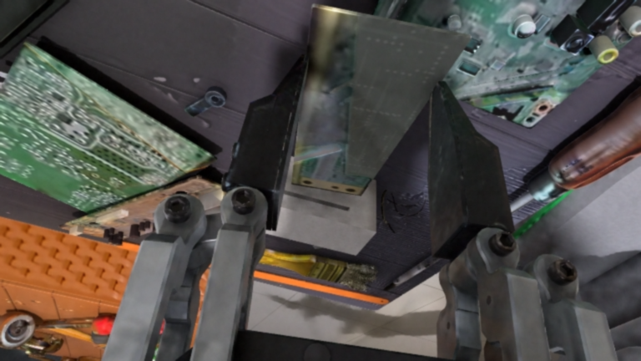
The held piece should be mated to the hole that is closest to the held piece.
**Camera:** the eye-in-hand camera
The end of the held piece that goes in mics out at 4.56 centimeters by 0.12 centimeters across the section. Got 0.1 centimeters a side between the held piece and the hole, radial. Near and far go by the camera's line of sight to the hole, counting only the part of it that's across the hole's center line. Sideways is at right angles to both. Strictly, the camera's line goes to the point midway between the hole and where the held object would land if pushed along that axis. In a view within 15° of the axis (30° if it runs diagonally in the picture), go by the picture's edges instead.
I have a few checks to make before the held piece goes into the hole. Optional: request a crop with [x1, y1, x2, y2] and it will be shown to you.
[190, 0, 500, 310]
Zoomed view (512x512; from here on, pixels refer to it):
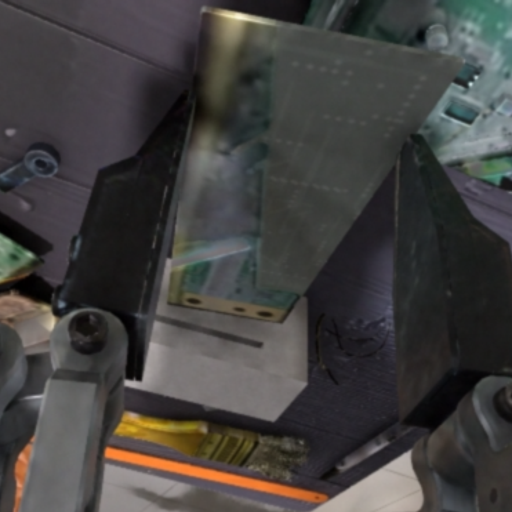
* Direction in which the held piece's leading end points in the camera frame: [-0.11, 0.33, 0.94]

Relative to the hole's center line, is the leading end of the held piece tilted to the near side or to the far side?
Far side

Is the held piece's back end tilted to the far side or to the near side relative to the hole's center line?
Near side
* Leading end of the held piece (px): [225, 313]
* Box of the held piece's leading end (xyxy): [167, 302, 282, 323]

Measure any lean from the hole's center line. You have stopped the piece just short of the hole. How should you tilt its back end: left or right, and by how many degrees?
Right, 3°
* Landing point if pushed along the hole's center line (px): [213, 333]

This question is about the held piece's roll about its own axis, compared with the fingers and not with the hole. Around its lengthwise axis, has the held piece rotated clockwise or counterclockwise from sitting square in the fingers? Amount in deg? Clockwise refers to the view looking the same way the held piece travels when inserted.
Counterclockwise, 1°
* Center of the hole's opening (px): [209, 331]

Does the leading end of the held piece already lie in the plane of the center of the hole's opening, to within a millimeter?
No
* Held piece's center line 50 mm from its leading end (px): [244, 263]
